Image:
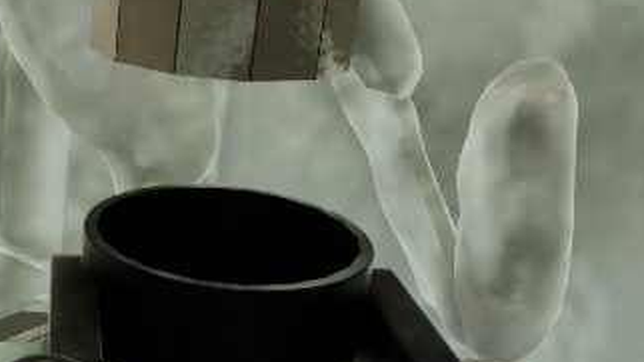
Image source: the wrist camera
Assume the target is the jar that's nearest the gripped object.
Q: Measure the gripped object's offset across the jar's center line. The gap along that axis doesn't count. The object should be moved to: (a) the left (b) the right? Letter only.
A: a
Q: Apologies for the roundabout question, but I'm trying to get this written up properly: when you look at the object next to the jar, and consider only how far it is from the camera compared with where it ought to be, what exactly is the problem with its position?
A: It's too close to the camera
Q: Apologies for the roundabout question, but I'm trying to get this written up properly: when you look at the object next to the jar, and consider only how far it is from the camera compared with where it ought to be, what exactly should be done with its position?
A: Move it farther from the camera
